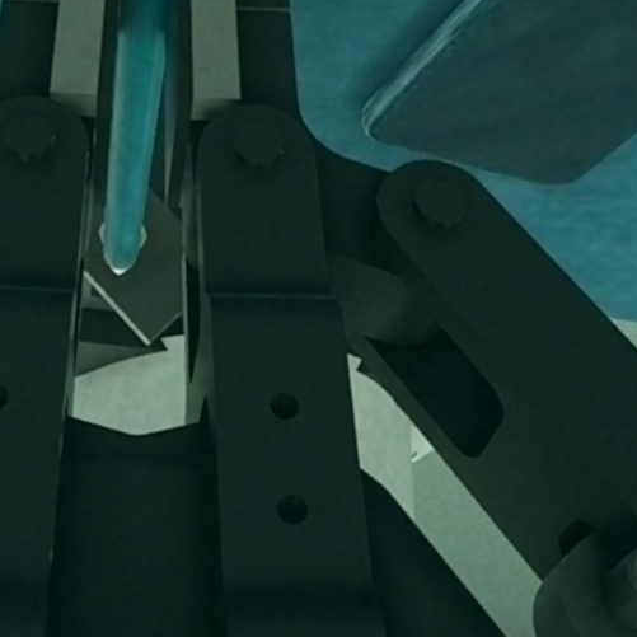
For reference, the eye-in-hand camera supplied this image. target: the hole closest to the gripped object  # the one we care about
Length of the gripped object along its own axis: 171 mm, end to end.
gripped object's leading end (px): (118, 273)
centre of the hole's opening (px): (122, 234)
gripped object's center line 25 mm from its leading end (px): (121, 240)
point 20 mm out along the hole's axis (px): (123, 224)
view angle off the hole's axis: 6°
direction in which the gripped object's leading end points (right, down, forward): [-0.06, 0.41, 0.91]
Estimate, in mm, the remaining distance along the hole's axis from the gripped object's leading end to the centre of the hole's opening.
Hard to tell when looking along the axis: roughly 0 to 29 mm. A look from the side would settle it.
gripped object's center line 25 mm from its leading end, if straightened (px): (118, 264)
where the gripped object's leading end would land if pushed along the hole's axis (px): (118, 274)
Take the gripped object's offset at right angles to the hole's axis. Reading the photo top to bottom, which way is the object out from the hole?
Toward the bottom
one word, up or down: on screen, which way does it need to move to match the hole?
up
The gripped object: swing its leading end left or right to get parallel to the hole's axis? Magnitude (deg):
1° right
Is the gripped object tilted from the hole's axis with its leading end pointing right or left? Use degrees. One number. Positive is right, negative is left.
-1
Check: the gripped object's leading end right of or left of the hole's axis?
left
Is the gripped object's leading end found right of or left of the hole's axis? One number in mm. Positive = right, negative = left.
-0.9
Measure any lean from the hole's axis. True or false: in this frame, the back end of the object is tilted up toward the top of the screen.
True
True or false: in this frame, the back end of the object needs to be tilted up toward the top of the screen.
False
